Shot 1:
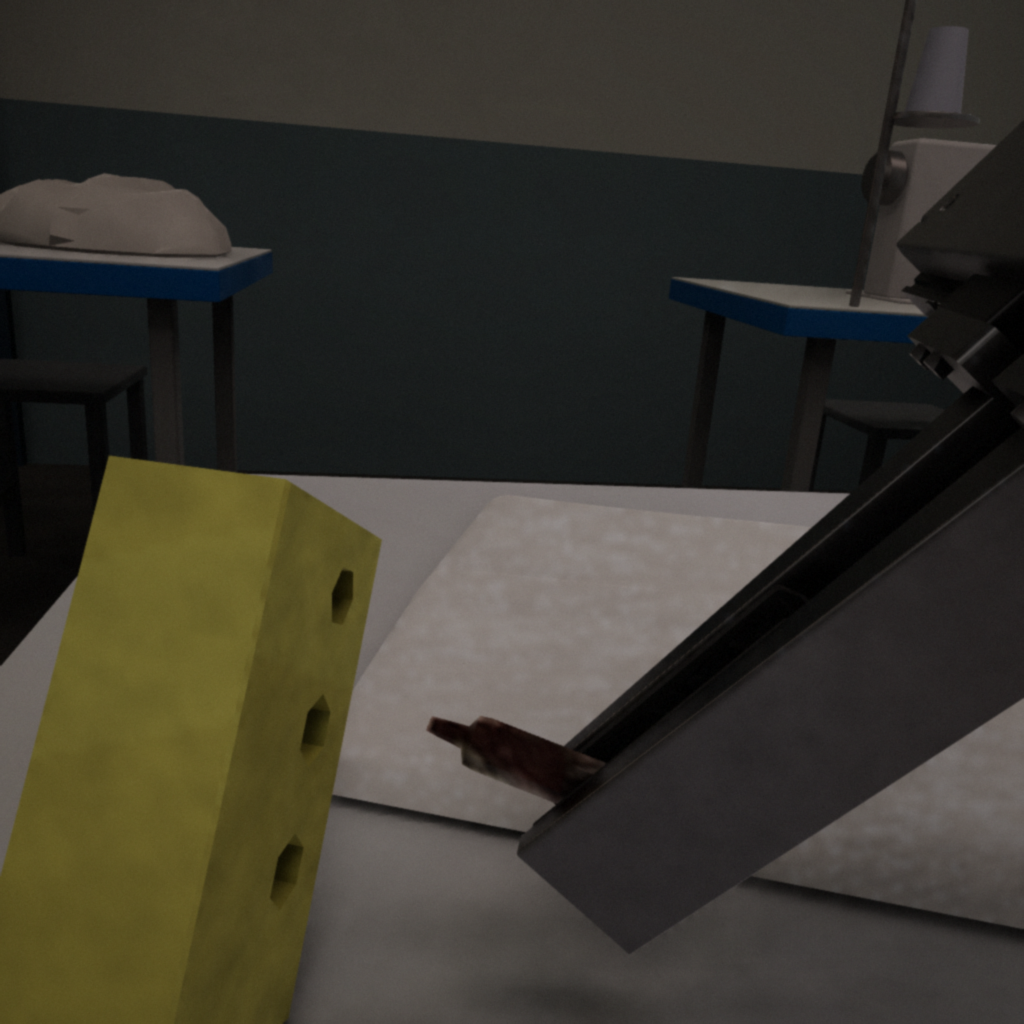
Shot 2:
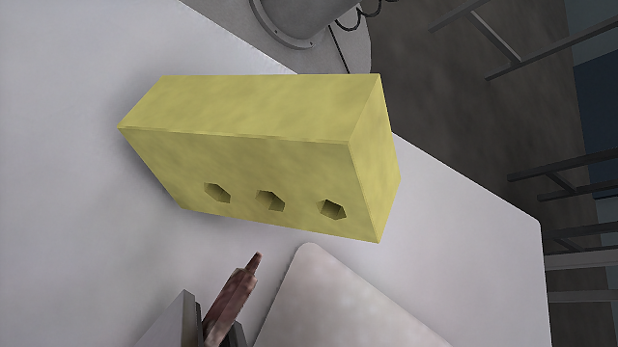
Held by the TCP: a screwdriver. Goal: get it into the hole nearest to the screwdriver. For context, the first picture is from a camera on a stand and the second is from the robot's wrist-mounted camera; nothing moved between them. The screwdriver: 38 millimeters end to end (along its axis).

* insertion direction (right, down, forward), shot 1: [-0.98, -0.13, 0.17]
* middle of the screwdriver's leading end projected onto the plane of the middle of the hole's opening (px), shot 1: [327, 704]
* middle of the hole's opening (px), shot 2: [270, 201]
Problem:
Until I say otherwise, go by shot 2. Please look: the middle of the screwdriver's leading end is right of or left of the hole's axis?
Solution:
right
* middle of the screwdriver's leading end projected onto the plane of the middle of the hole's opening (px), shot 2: [283, 208]
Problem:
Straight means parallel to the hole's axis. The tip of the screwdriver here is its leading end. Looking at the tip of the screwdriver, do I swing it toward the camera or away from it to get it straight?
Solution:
Away
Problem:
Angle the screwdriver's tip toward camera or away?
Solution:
away
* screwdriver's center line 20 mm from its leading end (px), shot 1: [549, 770]
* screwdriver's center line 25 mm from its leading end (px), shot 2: [211, 332]
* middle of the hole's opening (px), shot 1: [315, 730]
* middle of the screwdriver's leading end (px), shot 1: [429, 723]
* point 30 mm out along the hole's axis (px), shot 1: [504, 765]
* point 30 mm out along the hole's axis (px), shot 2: [223, 285]
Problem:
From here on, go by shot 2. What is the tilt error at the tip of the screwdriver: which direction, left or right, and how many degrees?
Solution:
Right, 4°
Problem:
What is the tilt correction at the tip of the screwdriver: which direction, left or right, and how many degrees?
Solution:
Left, 4°
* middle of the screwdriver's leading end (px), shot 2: [260, 253]
